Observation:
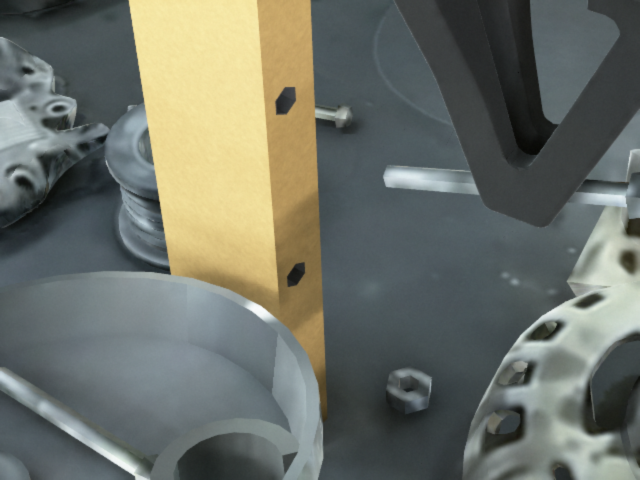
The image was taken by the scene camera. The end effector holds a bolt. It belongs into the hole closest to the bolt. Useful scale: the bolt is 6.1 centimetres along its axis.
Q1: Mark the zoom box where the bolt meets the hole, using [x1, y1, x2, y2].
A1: [220, 0, 540, 320]
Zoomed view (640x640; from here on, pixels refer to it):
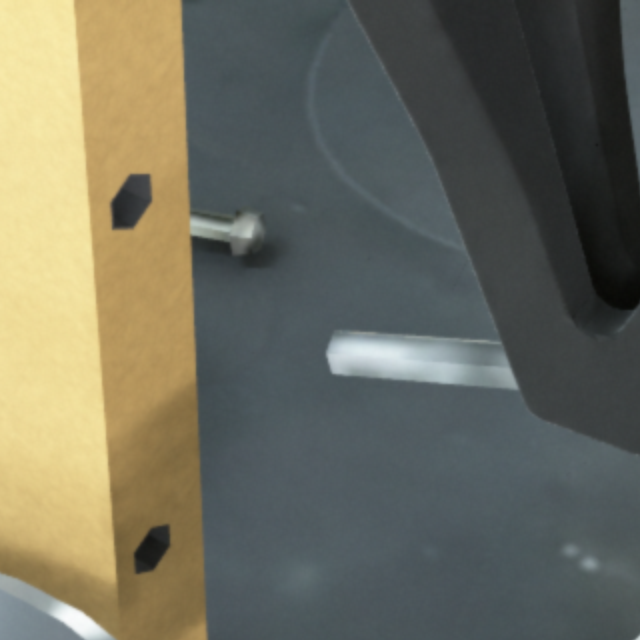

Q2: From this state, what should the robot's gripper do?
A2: Tilt the bolt's tail end 18° down in the image and 6° away from the camera, pivoting on its leading end. Shift the bolt 0.50 cm up in the image. Then guide it straight in.
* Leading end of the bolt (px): (339, 352)
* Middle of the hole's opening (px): (131, 201)
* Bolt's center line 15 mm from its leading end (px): (457, 361)
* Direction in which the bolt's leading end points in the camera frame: [-0.81, -0.10, 0.58]
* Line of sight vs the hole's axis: 56°
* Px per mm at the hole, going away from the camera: 4.7
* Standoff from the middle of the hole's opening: 3.36 cm
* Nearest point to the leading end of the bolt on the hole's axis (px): (358, 312)
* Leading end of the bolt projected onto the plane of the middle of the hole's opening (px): (113, 240)
